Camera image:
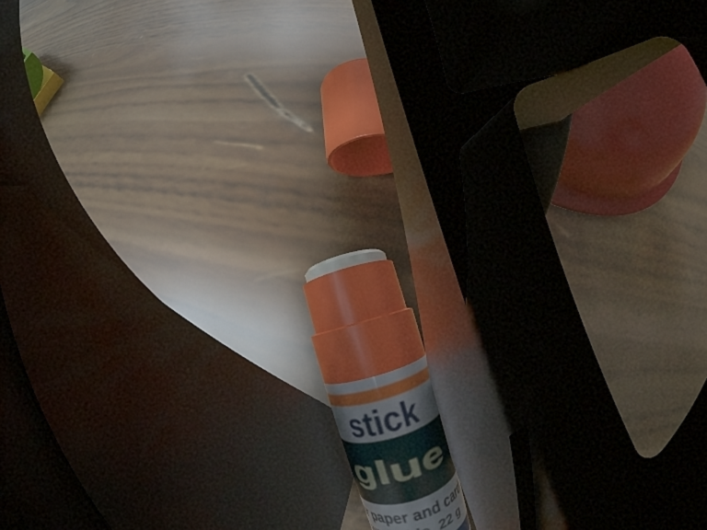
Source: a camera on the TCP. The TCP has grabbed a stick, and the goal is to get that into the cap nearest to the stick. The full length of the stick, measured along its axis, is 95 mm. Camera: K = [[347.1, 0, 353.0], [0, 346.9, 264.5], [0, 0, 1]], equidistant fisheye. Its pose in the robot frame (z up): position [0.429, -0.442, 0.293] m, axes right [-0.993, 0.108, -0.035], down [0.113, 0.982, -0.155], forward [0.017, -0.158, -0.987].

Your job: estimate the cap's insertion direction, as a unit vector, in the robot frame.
[0.00, -1.00, 0.00]

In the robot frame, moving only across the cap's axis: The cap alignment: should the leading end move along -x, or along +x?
-x

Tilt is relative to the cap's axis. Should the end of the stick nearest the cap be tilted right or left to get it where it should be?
right

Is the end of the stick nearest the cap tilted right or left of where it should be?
left

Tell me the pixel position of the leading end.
(344, 261)

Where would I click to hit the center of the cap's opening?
(374, 157)

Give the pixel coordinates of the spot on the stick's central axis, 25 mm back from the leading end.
(371, 357)

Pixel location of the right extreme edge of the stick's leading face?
(383, 250)

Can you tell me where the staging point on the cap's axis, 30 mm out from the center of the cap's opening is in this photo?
(389, 265)

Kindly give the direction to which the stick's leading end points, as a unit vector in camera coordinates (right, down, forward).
[-0.27, -0.95, 0.16]

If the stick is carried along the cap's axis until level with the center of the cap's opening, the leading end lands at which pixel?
(333, 162)
